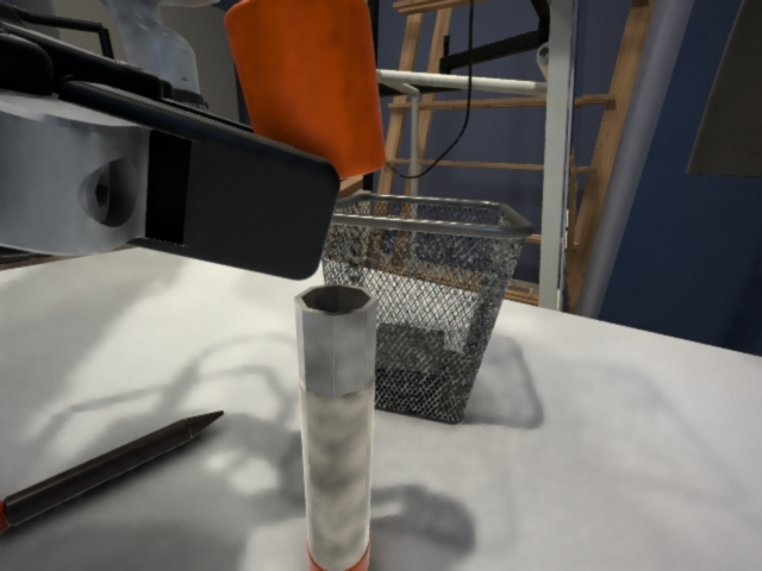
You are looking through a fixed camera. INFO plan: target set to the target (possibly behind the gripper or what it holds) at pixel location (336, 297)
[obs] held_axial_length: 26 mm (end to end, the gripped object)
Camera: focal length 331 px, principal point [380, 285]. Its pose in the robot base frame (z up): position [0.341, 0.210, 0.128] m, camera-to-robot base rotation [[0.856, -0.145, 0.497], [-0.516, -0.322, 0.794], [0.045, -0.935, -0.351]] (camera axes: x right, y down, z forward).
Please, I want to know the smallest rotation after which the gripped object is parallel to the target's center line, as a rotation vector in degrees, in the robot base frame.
[0, 11, 0]
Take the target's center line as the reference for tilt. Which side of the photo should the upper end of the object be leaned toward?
The right.
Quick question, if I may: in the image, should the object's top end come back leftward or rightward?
It should come back 10° rightward.
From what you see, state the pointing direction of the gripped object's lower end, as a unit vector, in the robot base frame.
[0.20, 0.00, -0.98]
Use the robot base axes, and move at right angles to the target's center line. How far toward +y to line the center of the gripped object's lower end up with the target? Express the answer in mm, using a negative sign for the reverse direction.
-1.1
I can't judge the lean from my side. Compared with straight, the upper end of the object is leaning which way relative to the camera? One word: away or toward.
toward
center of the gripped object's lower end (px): [328, 173]
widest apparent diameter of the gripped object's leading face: 120 px
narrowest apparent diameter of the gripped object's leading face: 15 px
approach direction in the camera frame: [-0.04, 0.94, 0.35]
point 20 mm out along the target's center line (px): [336, 210]
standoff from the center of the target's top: 27.4 mm
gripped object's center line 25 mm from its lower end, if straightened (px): [326, 26]
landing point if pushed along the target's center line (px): [329, 296]
